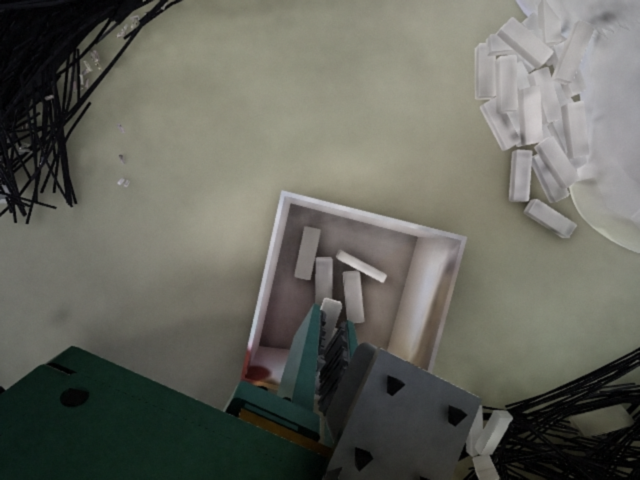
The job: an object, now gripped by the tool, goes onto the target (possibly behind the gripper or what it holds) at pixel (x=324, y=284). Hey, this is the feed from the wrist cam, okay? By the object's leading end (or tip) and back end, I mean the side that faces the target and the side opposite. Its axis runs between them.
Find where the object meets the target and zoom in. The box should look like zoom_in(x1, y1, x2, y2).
zoom_in(240, 220, 460, 440)
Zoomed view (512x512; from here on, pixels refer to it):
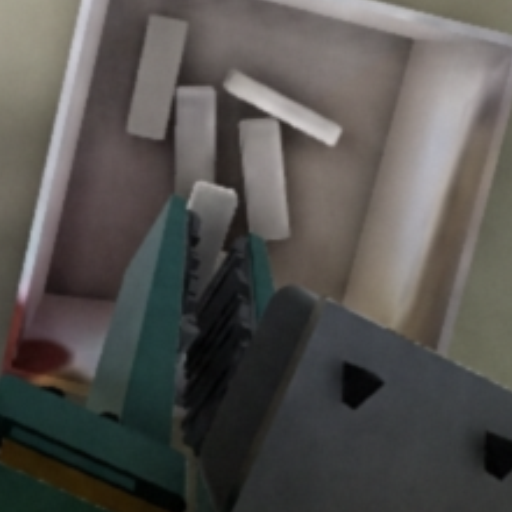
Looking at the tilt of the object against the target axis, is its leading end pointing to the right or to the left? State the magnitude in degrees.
right, 0.4 degrees
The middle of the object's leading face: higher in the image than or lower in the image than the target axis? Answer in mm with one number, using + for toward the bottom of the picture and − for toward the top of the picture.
+20.9
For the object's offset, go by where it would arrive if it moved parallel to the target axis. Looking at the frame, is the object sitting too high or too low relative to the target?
Too low
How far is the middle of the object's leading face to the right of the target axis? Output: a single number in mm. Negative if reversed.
-0.2
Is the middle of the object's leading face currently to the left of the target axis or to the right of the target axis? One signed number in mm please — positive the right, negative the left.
-0.2
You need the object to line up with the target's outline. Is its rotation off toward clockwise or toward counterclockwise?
It's off toward clockwise.
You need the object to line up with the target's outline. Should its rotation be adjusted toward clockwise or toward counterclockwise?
It should be adjusted toward counterclockwise.
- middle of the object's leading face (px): x=197, y=242
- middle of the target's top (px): x=195, y=149
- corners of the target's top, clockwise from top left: x=176, y=88, x=216, y=88, x=215, y=209, x=175, y=209
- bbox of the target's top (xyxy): [175, 88, 216, 209]
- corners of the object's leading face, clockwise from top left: x=196, y=178, x=236, y=190, x=197, y=303, x=158, y=293
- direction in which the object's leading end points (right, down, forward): [-0.03, -0.21, 0.98]
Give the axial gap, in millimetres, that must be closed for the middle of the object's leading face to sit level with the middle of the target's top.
Hard to tell from nearly end-on: probably 3 to 23 mm. A look from the side would settle it.
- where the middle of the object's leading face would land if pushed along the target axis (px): x=194, y=227
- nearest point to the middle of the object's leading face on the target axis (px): x=198, y=158
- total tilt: 9.8 degrees
